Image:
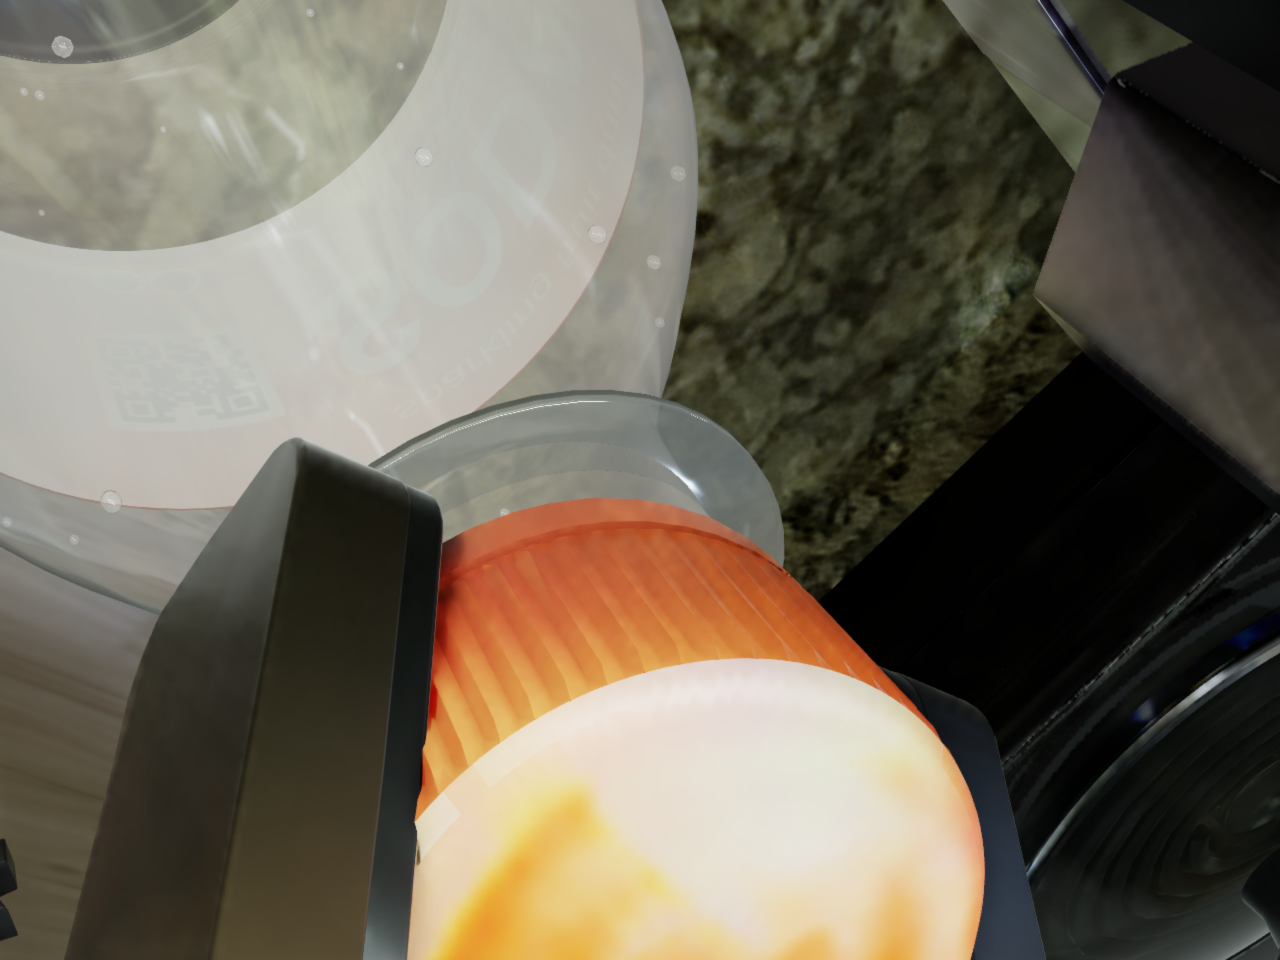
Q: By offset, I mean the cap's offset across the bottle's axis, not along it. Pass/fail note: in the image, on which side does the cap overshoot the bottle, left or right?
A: Left
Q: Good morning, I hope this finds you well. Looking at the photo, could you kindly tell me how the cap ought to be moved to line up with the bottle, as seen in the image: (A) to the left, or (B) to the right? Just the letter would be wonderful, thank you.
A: B
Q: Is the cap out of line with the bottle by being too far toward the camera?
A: Yes
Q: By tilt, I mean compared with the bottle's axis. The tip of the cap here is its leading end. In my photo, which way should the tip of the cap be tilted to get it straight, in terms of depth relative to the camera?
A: Toward the camera
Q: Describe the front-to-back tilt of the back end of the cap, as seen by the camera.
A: Leaning toward the camera
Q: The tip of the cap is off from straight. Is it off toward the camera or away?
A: away
